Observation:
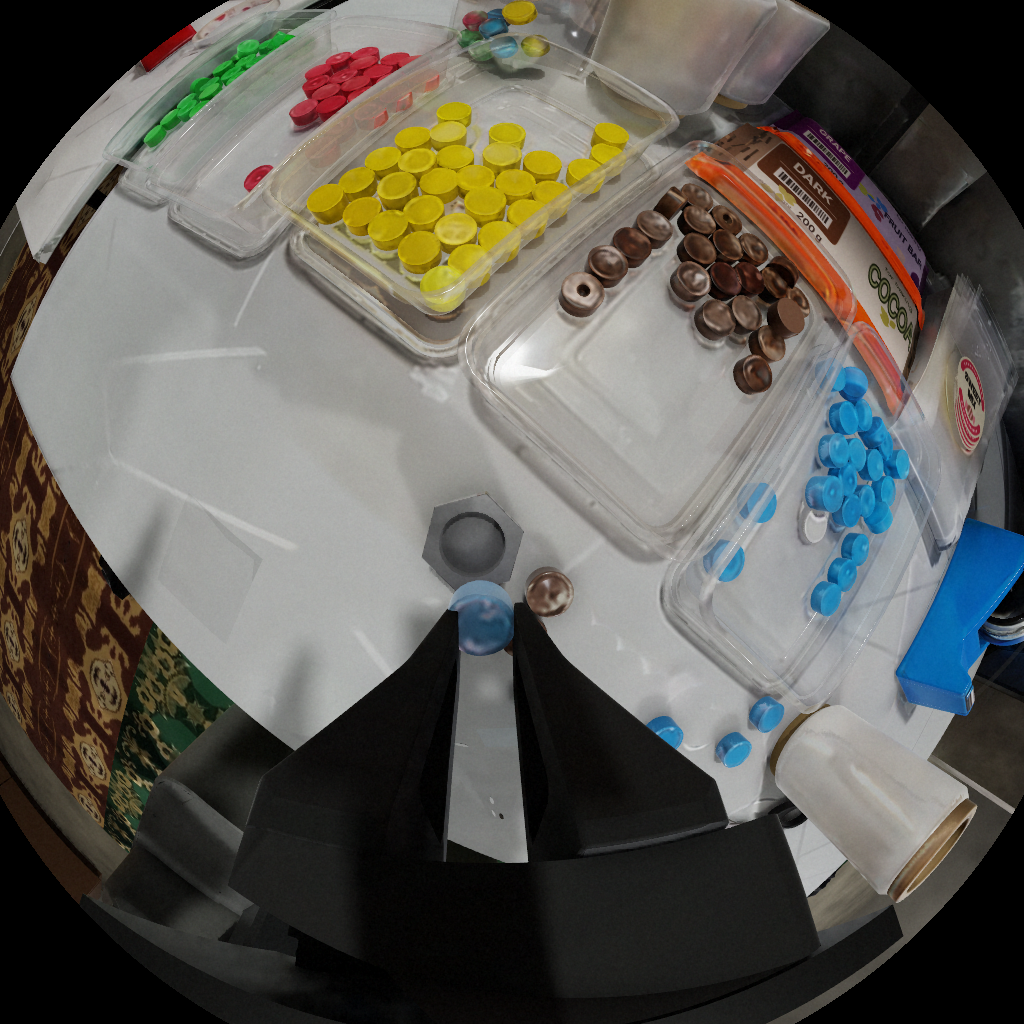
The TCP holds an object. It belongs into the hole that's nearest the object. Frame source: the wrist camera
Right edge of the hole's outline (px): (505, 544)
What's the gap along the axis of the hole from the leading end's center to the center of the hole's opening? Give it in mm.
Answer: Unclear from nearly end-on: probably 19 to 34 mm. A look from the side would help.
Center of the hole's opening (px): (472, 545)
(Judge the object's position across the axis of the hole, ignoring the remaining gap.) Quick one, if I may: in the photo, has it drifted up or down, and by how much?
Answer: Down, 16.0 mm
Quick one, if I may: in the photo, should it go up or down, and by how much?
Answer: Up, 16.0 mm
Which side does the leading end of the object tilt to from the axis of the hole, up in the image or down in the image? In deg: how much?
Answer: Up, 6 degrees
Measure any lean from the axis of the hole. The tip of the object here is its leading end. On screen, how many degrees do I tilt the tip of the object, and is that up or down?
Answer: 6°, down
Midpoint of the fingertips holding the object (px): (486, 622)
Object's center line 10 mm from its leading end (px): (480, 624)
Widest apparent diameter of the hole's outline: 67 px
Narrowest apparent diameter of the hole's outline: 66 px
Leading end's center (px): (481, 609)
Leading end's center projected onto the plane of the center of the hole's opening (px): (481, 589)
